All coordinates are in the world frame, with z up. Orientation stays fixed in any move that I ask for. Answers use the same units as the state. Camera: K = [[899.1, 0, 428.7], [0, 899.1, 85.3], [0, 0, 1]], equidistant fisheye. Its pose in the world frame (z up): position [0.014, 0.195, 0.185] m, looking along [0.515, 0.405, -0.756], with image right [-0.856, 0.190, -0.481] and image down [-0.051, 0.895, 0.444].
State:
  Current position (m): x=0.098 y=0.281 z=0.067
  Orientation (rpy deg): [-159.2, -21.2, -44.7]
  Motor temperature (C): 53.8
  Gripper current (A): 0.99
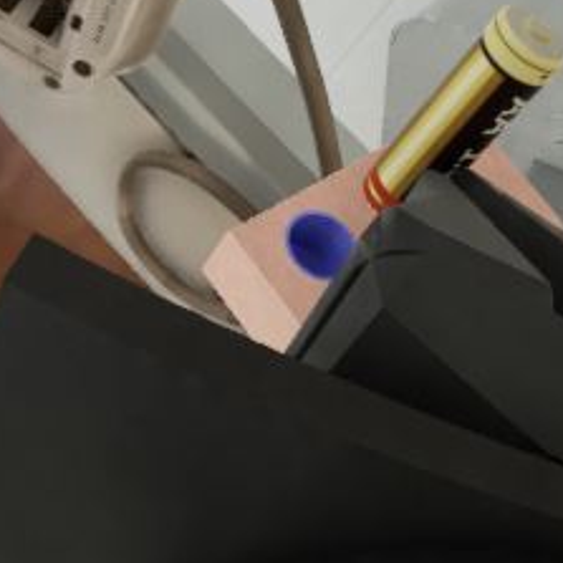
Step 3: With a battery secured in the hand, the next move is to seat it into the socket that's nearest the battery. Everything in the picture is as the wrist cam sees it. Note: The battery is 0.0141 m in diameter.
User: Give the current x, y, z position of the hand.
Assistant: x=0.098 y=0.281 z=0.067
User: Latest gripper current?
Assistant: 0.99 A
